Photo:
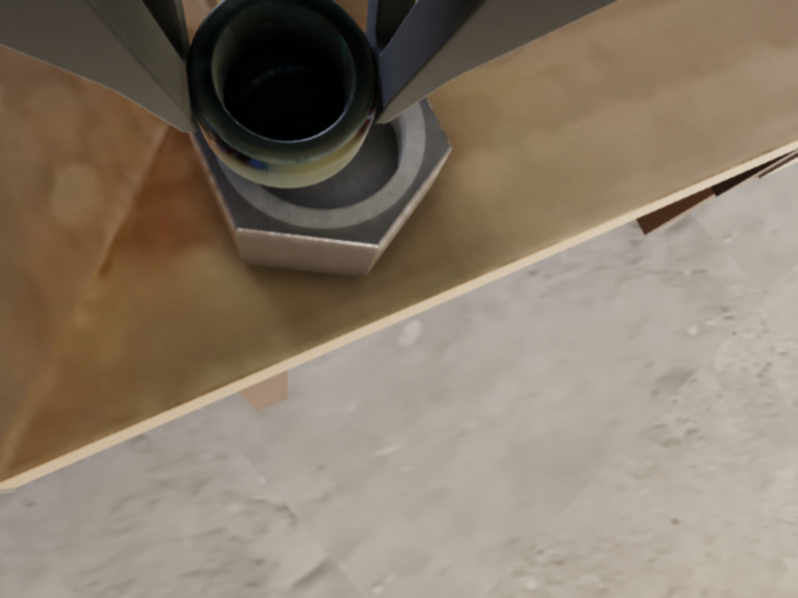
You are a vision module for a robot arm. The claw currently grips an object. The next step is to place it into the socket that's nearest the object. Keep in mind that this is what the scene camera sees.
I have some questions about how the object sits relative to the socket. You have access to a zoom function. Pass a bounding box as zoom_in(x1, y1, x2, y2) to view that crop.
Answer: zoom_in(60, 0, 480, 420)
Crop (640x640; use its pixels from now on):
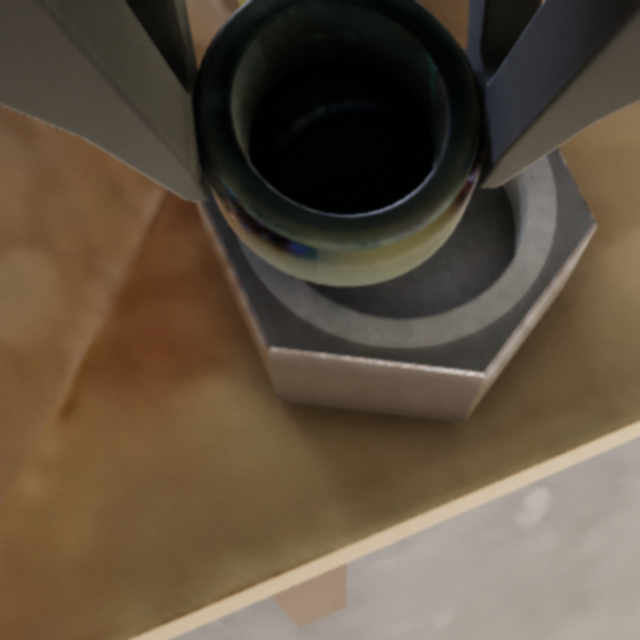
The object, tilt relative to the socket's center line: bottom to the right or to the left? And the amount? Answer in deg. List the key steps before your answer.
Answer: Bottom at (342, 157)
10 mm back along its center line: (342, 131)
If it were straight, that would be at (342, 116)
The difference has a component of 1.0 px to the right
At about 8.19 px/mm, that's 1.0 / 8.19 = 0.1 mm
Its back end leans asin(0.1 / 10) = 1° that way, so its bottom points to the left
Final answer: left, 1 deg
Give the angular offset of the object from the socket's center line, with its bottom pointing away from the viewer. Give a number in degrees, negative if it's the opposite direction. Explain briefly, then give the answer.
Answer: Bottom at (342, 157)
10 mm back along its center line: (342, 131)
If it were straight, that would be at (342, 116)
The difference has a component of 13.8 px toward the viewer
At about 7.21 px/mm, that's 13.8 / 7.21 = 1.9 mm
Its back end leans asin(1.9 / 10) = 11° that way, so its bottom points away from the viewer
Final answer: 11
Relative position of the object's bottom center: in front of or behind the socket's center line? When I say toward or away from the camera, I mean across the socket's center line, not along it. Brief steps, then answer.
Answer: Bottom at (342, 157), socket at (397, 193)
Gap along the axis ≈ 7.2 mm
Pushed straight in, it lands at (342, 183)
Its miss has a component of 4.7 px away from the viewer
Scale that way ≈ 6.42 px/mm
Offset = 4.7 / 6.42 = 0.7 mm
Final answer: behind
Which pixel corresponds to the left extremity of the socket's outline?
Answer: (260, 181)
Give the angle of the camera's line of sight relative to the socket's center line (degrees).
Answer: 28 deg
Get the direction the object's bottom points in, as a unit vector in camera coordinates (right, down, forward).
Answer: [-0.17, 0.03, 0.98]
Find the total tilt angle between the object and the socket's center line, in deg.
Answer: 11 deg
